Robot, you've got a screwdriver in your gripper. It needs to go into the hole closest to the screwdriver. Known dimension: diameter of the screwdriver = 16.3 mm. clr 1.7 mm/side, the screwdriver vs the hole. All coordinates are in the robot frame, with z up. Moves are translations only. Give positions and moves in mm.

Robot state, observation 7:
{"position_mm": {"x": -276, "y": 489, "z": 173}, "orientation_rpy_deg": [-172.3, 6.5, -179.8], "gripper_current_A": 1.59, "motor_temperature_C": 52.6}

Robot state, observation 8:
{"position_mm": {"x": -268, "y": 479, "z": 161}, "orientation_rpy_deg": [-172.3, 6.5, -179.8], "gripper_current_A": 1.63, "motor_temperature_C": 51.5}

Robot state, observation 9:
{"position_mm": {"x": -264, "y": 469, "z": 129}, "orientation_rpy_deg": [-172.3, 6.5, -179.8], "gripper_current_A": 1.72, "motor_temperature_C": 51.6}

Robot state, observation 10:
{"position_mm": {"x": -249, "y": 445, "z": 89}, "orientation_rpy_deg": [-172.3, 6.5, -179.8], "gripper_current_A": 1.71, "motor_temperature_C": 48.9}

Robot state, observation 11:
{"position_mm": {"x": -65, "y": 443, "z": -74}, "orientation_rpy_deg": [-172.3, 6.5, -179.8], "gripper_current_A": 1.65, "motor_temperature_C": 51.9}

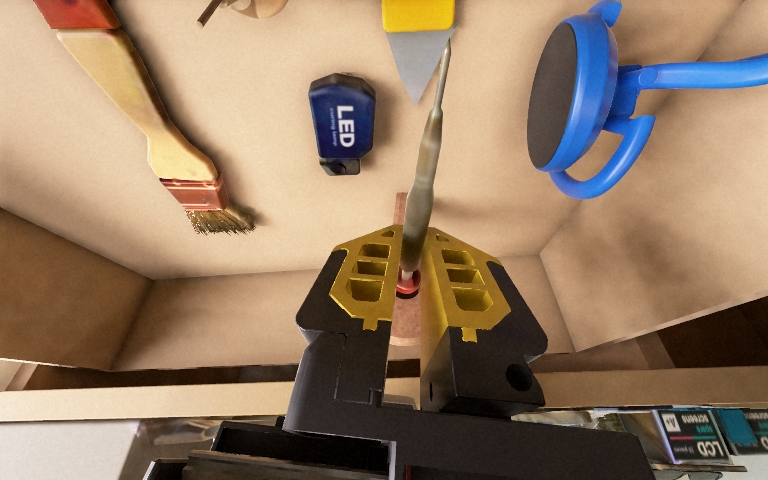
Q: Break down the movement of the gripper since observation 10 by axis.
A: {"x": 184, "y": -2, "z": -163}
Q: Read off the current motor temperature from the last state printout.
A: 51.9 C
